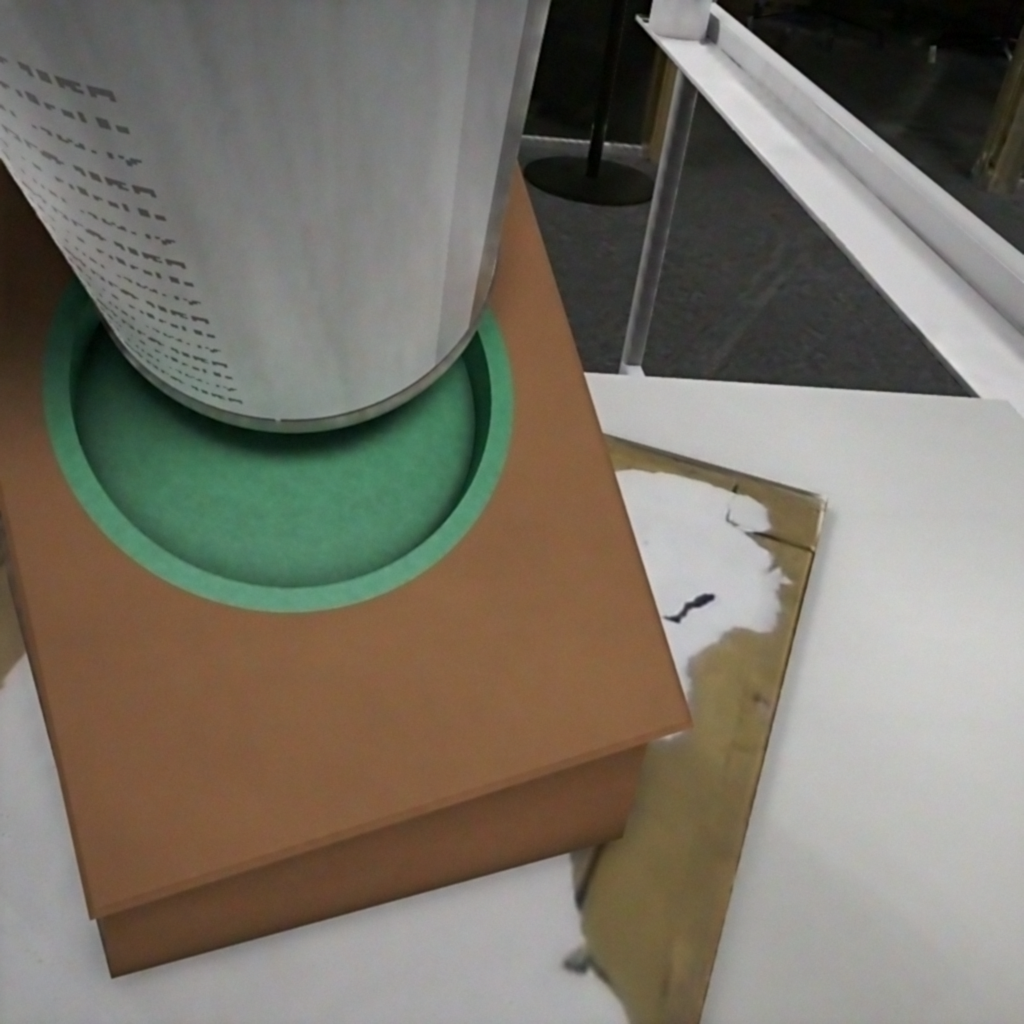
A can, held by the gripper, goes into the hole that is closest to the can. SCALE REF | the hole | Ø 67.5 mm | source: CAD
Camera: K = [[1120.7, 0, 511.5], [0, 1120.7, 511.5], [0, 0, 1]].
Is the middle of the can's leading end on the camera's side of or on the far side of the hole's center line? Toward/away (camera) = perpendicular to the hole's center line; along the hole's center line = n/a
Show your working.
Leading end at (295, 235), hole at (290, 383)
Gap along the axis ≈ 7.5 mm
Pushed straight in, it lands at (291, 256)
Its miss has a component of 123.8 px away from the camera
Scale that way ≈ 5.58 px/mm
Offset = 123.8 / 5.58 = 22.2 mm
=> far side
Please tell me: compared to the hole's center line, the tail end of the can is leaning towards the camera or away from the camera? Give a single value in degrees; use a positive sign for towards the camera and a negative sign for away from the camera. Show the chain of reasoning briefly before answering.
Leading end at (295, 235)
50 mm back along its center line: (259, 44)
If it were straight, that would be at (329, 40)
The difference has a component of 19.4 px towards the camera
At about 7.2 px/mm, that's 19.4 / 7.2 = 2.7 mm
Its tail end leans asin(2.7 / 50) = 3° that way, so its leading end points away from the camera
=> 3
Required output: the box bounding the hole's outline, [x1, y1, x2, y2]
[69, 195, 491, 587]
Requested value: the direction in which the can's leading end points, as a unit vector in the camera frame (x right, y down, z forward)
[-0.10, 0.21, 0.97]
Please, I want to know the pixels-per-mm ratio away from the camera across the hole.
5.8
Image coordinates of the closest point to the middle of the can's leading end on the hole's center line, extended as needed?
(294, 366)
